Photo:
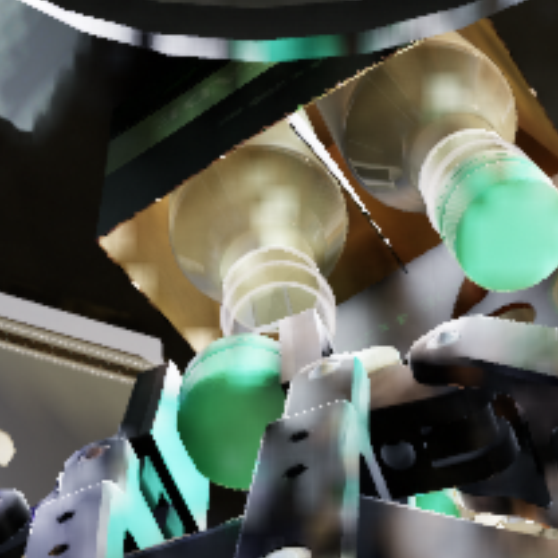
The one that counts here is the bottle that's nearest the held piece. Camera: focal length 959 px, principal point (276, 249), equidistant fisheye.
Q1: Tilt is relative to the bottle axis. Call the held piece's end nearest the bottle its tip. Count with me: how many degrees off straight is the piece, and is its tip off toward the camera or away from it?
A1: 11 degrees, away from the camera.
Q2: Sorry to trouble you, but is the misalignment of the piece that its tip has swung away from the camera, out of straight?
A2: Yes
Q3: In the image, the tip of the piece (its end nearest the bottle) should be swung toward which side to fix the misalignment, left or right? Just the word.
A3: left
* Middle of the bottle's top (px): (288, 360)
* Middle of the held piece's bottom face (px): (245, 392)
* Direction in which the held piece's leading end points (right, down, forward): [-0.03, -0.27, 0.96]
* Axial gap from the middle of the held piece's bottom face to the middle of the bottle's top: 9.6 mm
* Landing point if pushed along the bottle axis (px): (241, 366)
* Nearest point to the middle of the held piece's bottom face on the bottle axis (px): (294, 385)
